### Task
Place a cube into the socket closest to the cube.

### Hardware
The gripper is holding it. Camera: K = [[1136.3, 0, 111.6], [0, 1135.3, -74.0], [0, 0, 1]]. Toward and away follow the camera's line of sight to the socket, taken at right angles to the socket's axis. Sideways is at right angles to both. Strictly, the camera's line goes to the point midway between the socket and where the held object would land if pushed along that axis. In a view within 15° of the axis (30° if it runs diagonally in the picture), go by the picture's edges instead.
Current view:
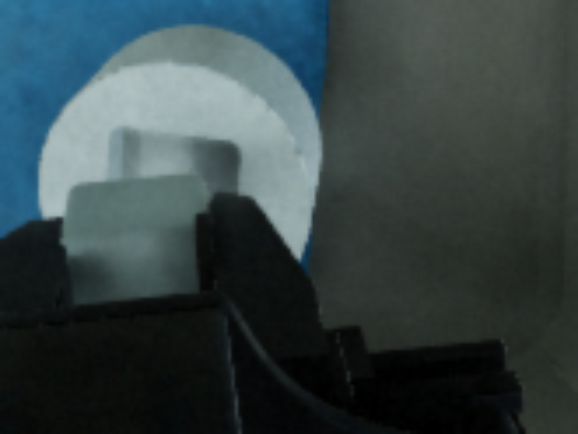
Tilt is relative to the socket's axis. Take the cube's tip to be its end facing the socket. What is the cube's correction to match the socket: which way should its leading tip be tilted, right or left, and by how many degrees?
Right, 11 degrees

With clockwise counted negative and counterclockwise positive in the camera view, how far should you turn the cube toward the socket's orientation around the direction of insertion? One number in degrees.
-10°

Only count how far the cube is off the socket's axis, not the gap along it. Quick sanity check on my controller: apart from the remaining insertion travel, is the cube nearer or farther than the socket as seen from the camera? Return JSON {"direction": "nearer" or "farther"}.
{"direction": "nearer"}
